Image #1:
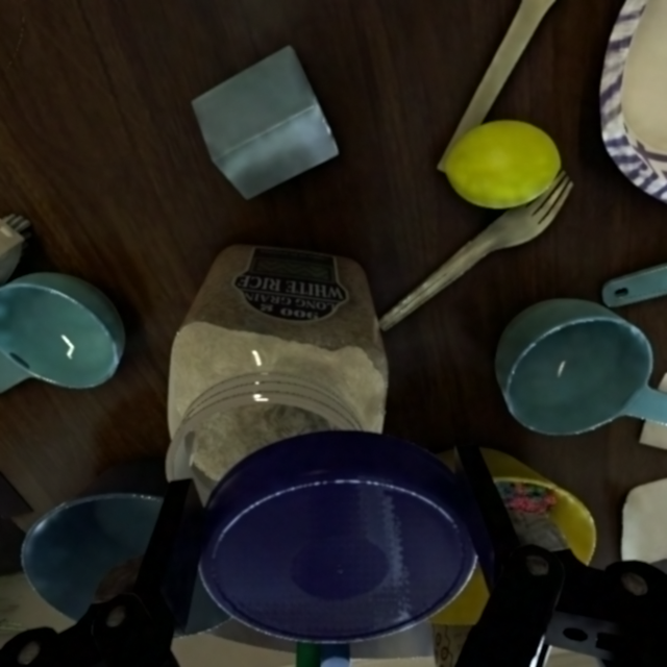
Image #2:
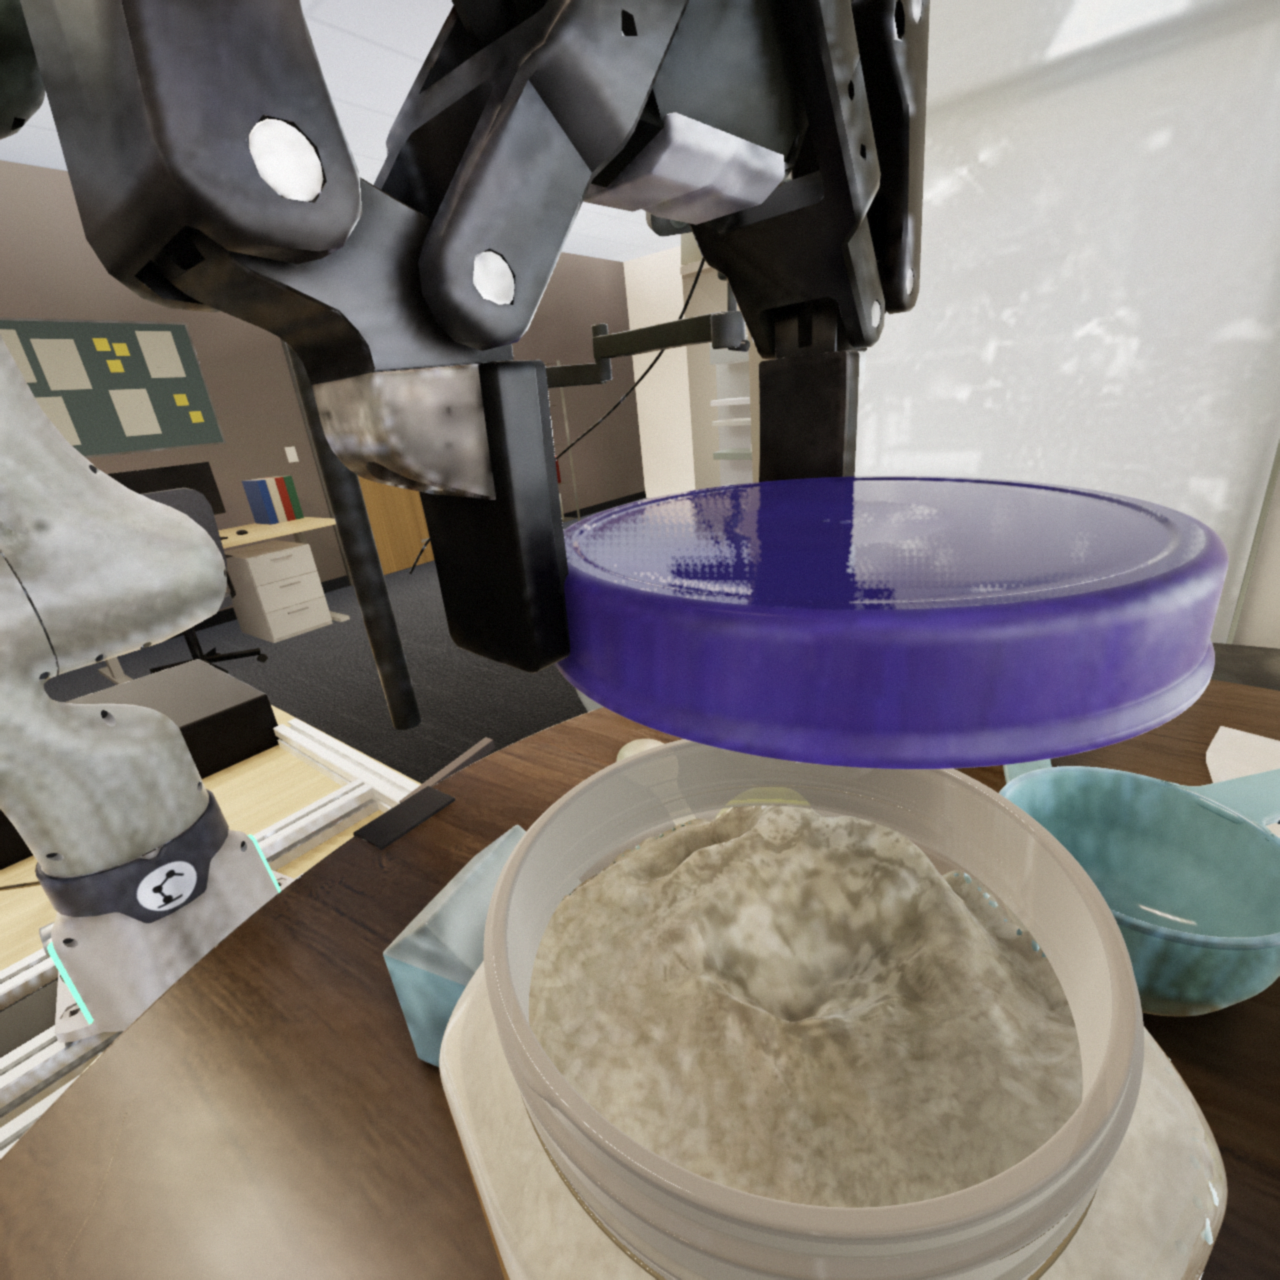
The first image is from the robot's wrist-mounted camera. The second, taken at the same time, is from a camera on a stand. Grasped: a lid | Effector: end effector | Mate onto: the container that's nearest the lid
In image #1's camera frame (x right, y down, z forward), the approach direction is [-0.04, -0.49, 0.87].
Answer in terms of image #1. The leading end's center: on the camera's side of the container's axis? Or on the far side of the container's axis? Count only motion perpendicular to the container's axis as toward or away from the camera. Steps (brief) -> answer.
Image #1: leading end at (337, 530), container at (270, 481)
Image #2: leading end at (831, 608), container at (776, 868)
Let g be the gap along the axis, d the offset away from image #1's camera, and s the offset to the right in image #1
s ≈ 26.5 mm
In image #1 it looks 15.0 mm out along the axis: 0.73 g + 0.68 d - 0.06 s = 15.0
In image #2 it looks 41.6 mm out along the axis: 0.74 g - 0.43 d + 0.51 s = 41.6
Solving: g = 32.1 mm, d = -10.1 mm
Answer: Camera's side

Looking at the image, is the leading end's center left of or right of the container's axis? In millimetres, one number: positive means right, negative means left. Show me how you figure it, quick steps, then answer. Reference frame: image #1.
Leading end at (337, 530), container at (270, 481)
Gap along the axis ≈ 32.0 mm
Pushed straight on, it lands at (333, 465)
Its miss has a component of 63.3 px right
Scale that way ≈ 2.38 px/mm
Offset = 63.3 / 2.38 = 26.6 mm
Answer: 26.6

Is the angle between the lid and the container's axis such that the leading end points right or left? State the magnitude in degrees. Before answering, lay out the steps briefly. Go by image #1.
Leading end at (337, 530)
10 mm back along its center line: (338, 555)
If it were straight, that would be at (338, 555)
The difference has a component of 0.1 px right
At about 2.93 px/mm, that's 0.1 / 2.93 = 0.0 mm
Its rear end leans asin(0.0 / 10) = 0° that way
Answer: 0°

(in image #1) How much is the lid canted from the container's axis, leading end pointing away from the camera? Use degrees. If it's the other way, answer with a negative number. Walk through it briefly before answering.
If it were straight, the lid would be seen about 52° from end-on
It's seen about 53° from end-on
Its rear end leans 53 - 52 = 1° away from the camera, so its leading end points towards the camera
Answer: -1
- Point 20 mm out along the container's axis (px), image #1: (266, 520)
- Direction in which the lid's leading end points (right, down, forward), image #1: [-0.04, -0.50, 0.86]
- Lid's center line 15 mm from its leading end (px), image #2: (834, 519)
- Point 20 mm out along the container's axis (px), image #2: (775, 755)
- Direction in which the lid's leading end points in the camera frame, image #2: [0.08, 0.92, 0.37]
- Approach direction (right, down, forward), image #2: [0.09, 0.93, 0.36]
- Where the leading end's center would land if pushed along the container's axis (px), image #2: (827, 770)

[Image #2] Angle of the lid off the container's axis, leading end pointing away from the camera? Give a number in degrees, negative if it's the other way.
0

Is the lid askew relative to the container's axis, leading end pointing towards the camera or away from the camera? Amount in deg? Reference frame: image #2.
0°

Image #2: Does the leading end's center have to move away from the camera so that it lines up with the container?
No

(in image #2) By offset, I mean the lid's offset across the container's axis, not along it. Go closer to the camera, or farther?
Closer.
